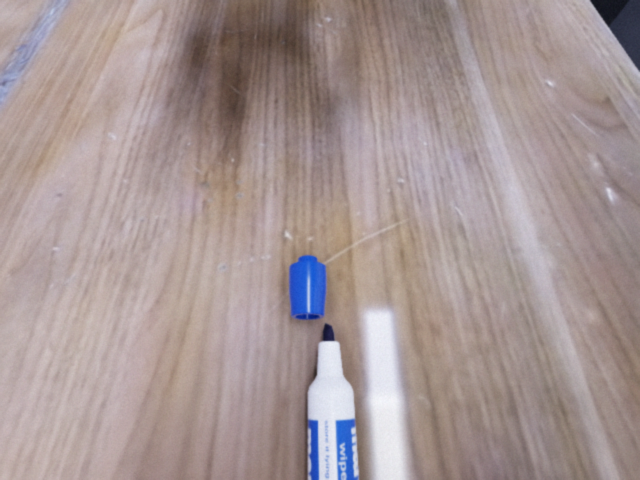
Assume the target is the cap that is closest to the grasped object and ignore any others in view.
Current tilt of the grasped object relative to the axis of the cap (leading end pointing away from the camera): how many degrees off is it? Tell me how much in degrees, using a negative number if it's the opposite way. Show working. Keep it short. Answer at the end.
Leading end at (327, 322)
50 mm back along its center line: (331, 461)
If it were straight, that would be at (330, 461)
The difference has a component of 0.5 px closer to the camera
At about 0.64 px/mm, that's 0.5 / 0.64 = 0.8 mm
Its tail end leans asin(0.8 / 50) = 1° that way, so its leading end points farther from the camera
=> 1
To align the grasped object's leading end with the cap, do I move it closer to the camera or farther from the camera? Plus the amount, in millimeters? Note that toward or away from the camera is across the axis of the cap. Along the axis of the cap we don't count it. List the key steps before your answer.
Leading end at (327, 322), cap at (307, 316)
Gap along the axis ≈ 3.0 mm
Pushed straight in, it lands at (326, 315)
Its miss has a component of 1.2 px closer to the camera
Scale that way ≈ 0.46 px/mm
Offset = 1.2 / 0.46 = 2.6 mm
=> 2.6 mm farther
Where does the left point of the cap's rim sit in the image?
(295, 317)
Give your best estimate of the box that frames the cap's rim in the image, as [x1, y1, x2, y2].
[295, 314, 319, 319]
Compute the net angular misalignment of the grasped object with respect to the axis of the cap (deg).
1
